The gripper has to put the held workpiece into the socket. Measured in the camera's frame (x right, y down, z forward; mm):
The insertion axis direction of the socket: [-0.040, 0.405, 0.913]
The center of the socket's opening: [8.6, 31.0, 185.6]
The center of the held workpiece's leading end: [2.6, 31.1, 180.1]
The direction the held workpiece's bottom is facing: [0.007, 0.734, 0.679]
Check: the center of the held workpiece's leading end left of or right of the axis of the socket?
Left
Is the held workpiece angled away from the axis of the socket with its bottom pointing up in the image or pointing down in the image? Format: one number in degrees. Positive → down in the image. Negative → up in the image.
23
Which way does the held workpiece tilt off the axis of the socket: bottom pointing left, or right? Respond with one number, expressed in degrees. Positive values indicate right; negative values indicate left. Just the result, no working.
2
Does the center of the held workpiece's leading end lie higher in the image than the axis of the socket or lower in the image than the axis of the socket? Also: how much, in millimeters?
2.4 mm lower
